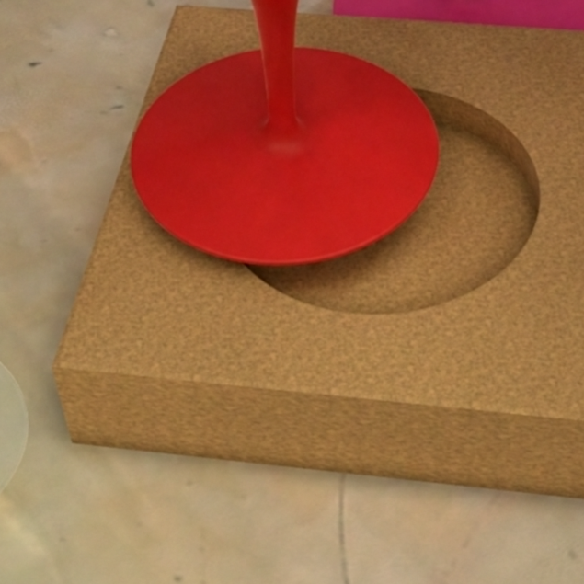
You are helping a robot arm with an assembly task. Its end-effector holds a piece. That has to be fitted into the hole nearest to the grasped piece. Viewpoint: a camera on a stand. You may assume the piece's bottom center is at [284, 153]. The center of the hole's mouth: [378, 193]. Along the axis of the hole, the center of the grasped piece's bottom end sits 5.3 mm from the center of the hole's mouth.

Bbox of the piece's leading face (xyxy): [131, 50, 439, 267]
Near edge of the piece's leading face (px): [289, 266]
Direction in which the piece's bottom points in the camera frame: [0.05, 0.64, 0.77]
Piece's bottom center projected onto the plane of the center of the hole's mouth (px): [285, 167]
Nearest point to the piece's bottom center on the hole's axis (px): [378, 178]
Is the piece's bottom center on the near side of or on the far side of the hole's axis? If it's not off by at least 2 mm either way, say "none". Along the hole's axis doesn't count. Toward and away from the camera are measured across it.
Far side
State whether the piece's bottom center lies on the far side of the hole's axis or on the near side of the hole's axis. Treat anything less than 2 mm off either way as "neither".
Far side
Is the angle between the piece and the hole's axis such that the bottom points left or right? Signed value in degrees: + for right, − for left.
-1
